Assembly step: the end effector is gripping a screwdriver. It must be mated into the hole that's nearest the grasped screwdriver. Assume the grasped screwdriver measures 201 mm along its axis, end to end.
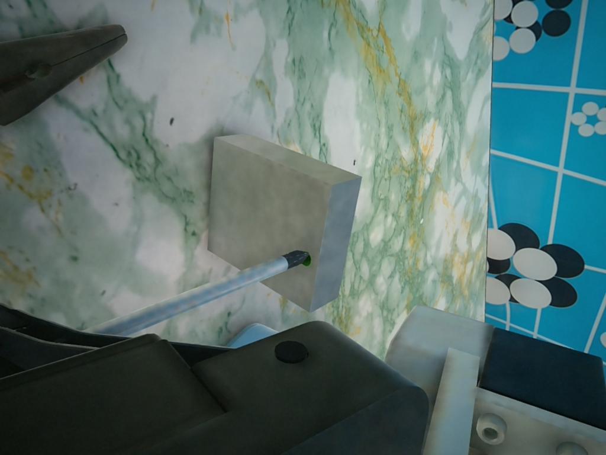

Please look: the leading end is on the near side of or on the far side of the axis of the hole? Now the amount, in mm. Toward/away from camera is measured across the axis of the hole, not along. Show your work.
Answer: Leading end at (308, 253), hole at (304, 258)
Gap along the axis ≈ 6.1 mm
Pushed straight in, it lands at (317, 249)
Its miss has a component of 15.2 px to the near side
Scale that way ≈ 1.71 px/mm
Offset = 15.2 / 1.71 = 8.9 mm
Answer: near side, 8.9 mm
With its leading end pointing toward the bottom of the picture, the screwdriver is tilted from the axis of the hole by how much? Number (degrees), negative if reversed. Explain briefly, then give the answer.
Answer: Leading end at (308, 253)
50 mm back along its center line: (209, 292)
If it were straight, that would be at (211, 294)
The difference has a component of 2.8 px toward the top of the picture
At about 3.02 px/mm, that's 2.8 / 3.02 = 0.9 mm
Its rear end leans asin(0.9 / 50) = 1° that way, so its leading end points toward the bottom of the picture
Answer: 1
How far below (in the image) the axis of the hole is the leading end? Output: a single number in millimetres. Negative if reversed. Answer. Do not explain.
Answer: -1.5
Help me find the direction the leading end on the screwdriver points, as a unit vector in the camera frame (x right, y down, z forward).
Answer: [0.66, -0.22, 0.71]
